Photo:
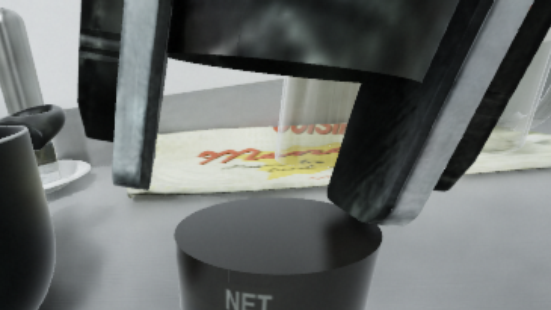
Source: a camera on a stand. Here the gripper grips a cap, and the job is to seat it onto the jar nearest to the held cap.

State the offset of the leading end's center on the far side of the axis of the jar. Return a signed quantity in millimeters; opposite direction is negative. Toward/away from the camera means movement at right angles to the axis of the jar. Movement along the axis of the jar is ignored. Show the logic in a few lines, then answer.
Leading end at [280, 70], jar at [268, 226]
Gap along the axis ≈ 28.8 mm
Pushed straight on, it lands at [270, 227]
Its miss has a component of 0.9 px to the near side
Scale that way ≈ 1.83 px/mm
Offset = 0.9 / 1.83 = 0.5 mm
Answer: -0.5
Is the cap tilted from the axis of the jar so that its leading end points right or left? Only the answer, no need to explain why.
Left
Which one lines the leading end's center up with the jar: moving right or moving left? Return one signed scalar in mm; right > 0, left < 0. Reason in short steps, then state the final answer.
Leading end at [280, 70], jar at [268, 226]
Gap along the axis ≈ 28.8 mm
Pushed straight on, it lands at [270, 227]
Its miss has a component of 2.2 px right
Scale that way ≈ 5.02 px/mm
Offset = 2.2 / 5.02 = 0.4 mm
Answer: -0.4
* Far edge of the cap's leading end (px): [278, 75]
